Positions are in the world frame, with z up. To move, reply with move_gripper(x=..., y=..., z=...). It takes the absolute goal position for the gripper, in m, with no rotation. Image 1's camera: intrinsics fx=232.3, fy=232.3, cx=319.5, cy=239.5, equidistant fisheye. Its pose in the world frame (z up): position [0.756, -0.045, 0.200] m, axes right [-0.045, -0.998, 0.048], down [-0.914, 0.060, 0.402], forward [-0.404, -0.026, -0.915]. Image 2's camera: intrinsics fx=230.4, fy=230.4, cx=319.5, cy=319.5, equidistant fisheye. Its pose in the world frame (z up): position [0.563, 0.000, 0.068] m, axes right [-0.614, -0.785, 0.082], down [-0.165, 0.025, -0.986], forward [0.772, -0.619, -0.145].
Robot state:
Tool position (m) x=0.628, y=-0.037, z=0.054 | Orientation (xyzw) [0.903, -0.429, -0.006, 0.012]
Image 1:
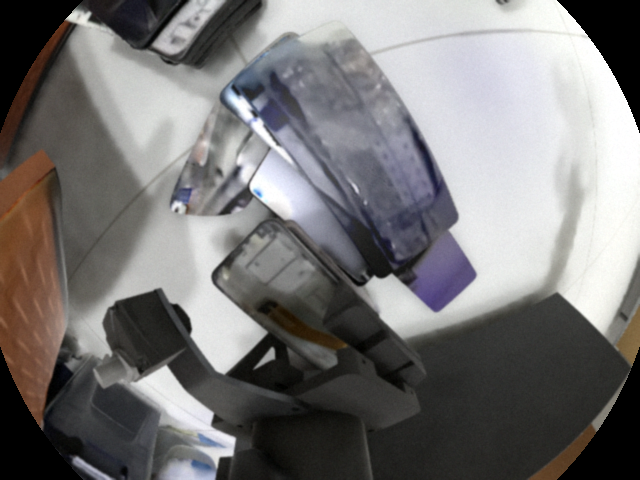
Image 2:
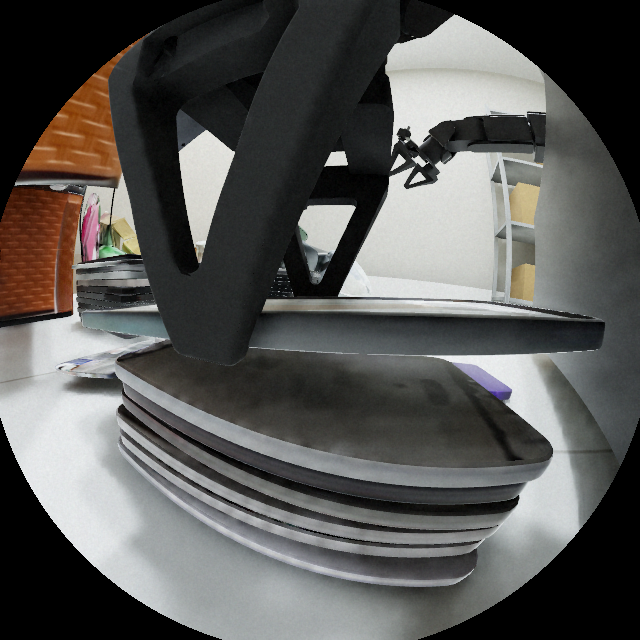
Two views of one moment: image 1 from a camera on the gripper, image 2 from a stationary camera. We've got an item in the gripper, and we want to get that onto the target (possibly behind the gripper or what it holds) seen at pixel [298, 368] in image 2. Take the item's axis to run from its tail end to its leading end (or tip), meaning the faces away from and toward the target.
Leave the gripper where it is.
move_gripper(x=0.628, y=-0.037, z=0.054)
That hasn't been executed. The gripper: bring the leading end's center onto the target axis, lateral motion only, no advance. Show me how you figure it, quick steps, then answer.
Now at x=0.628, y=-0.037, z=0.054
Move by x=-0.004, y=0.000, z=0.000
x: 0.628 - 0.004 = 0.624
y: -0.037 + 0.000 = -0.037
z: 0.054 + 0.000 = 0.054
=> move_gripper(x=0.624, y=-0.037, z=0.054)
